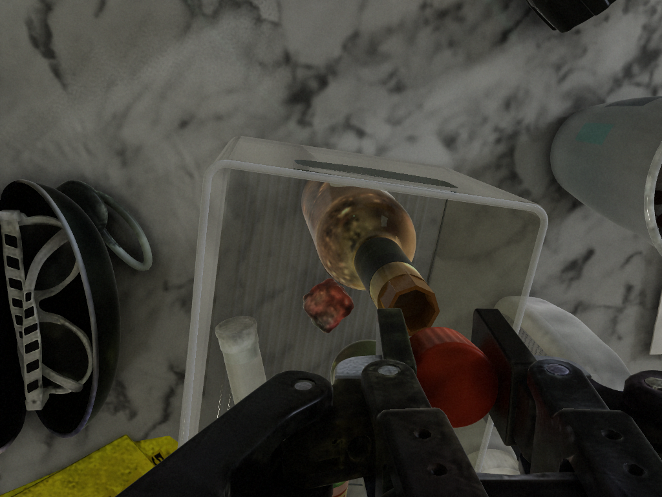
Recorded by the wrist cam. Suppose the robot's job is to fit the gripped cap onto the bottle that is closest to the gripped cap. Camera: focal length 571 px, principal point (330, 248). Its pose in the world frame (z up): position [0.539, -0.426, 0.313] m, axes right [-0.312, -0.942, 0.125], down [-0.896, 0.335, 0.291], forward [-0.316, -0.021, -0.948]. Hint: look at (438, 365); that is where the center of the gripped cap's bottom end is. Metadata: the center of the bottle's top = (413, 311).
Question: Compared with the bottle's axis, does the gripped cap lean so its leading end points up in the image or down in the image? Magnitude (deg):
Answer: Down, 9.7 degrees

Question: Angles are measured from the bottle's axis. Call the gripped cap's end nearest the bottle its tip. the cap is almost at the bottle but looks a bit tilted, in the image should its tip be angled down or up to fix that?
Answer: its tip should be angled up.

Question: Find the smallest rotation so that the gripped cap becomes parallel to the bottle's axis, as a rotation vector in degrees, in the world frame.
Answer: [3, -11, 0]

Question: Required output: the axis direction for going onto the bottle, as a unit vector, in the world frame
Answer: [0.00, 0.00, -1.00]
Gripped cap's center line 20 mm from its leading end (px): (453, 391)
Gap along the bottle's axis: 36.2 mm

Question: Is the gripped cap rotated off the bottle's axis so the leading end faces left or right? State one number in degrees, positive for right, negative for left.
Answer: 6.3
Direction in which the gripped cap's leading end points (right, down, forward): [-0.01, -0.13, 0.99]

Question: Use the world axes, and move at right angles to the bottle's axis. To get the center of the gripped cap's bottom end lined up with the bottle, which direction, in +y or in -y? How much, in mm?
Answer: -y, 2.6 mm

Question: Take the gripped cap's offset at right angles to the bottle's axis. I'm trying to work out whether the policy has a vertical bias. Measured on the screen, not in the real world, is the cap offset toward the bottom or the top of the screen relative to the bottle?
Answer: Bottom

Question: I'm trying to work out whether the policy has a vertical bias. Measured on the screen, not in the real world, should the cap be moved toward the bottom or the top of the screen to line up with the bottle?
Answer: Top
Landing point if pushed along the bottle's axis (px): (406, 314)
